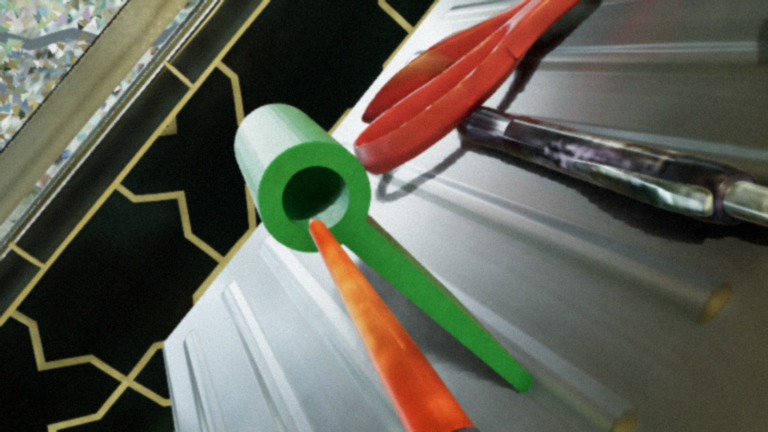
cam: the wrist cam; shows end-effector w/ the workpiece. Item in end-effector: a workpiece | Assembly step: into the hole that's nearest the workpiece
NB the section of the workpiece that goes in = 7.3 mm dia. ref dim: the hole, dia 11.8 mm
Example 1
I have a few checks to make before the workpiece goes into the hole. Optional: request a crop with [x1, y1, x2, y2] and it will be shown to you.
[240, 120, 440, 320]
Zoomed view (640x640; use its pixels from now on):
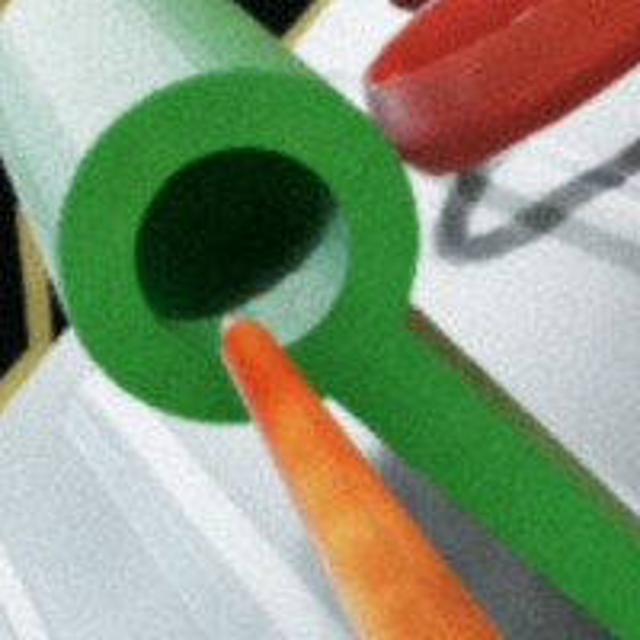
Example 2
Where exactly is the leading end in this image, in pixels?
(224, 311)
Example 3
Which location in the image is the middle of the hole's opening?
(243, 253)
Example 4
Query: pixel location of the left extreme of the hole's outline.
(134, 261)
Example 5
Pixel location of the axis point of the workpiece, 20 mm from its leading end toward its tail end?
(376, 555)
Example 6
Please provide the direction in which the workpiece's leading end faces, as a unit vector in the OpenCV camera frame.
[-0.44, -0.59, 0.68]
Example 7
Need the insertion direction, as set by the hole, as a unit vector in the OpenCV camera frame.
[-0.28, -0.28, 0.92]
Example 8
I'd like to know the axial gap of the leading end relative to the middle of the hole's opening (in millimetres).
1.4 mm
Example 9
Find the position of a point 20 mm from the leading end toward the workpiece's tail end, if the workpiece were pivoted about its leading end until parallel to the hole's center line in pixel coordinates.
(302, 433)
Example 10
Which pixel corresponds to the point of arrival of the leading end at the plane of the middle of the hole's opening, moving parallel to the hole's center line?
(220, 303)
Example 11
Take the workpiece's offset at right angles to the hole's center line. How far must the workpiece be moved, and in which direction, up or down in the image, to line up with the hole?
2.8 mm up
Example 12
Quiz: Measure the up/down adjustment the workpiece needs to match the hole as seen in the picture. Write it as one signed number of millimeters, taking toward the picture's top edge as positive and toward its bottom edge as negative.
+2.8 mm
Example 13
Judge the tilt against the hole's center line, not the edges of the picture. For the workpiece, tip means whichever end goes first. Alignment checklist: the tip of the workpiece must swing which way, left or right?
right
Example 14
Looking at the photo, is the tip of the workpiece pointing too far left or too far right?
It's pointing too far left.
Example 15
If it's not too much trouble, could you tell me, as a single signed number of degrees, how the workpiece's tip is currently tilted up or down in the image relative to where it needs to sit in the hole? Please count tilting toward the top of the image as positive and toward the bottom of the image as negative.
+21°
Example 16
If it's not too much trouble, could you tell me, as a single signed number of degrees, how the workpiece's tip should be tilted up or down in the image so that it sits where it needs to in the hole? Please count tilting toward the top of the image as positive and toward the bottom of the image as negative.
-21°
